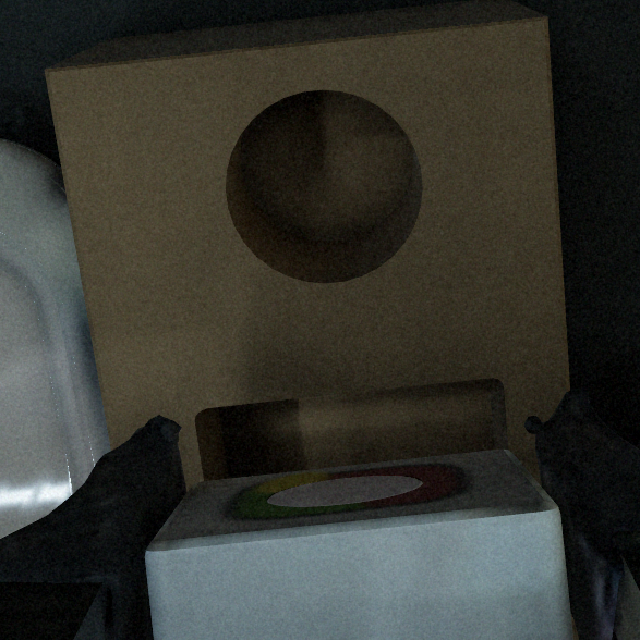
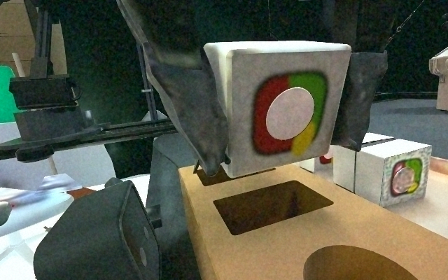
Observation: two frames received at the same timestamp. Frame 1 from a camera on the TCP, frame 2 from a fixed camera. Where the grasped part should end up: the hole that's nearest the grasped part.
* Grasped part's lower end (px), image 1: [360, 553]
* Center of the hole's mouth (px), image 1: [357, 478]
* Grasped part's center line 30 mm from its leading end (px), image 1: [359, 627]
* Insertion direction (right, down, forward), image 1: [-0.02, -0.28, 0.96]
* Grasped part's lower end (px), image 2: [266, 151]
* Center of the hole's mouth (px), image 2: [270, 202]
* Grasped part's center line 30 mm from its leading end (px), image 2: [273, 66]
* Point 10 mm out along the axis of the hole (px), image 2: [268, 178]
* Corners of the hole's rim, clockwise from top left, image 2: [212, 201], [295, 179], [336, 203], [232, 236]
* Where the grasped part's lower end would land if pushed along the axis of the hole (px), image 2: [269, 202]
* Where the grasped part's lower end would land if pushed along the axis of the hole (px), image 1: [358, 477]

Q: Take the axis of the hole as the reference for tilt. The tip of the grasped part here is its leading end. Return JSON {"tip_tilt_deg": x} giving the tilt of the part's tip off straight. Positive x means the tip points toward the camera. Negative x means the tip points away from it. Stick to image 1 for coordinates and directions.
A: {"tip_tilt_deg": -15}

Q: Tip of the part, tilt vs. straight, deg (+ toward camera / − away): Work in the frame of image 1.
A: -15°

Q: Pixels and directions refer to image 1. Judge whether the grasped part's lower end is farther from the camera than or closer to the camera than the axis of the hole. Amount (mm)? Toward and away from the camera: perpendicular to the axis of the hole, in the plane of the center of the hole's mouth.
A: Closer, 0.1 mm

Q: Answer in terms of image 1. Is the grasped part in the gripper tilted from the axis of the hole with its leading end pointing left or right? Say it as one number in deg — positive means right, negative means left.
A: 1

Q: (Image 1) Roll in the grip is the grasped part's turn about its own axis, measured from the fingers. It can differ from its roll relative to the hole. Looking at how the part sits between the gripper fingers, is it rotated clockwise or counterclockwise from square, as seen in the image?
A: Counterclockwise

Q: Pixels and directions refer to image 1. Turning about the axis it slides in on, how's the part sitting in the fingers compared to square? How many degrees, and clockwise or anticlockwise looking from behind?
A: 3 degrees anticlockwise

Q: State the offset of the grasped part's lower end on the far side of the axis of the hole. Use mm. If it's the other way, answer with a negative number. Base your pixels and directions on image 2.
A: -0.1

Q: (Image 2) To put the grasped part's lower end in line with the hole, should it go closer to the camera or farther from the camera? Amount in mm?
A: Farther, 0.1 mm

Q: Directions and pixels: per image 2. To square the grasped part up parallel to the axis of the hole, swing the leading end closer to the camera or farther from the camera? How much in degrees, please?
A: Closer, 14°

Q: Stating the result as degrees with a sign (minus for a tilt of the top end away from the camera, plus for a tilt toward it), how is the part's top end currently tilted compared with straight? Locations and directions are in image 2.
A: +14°
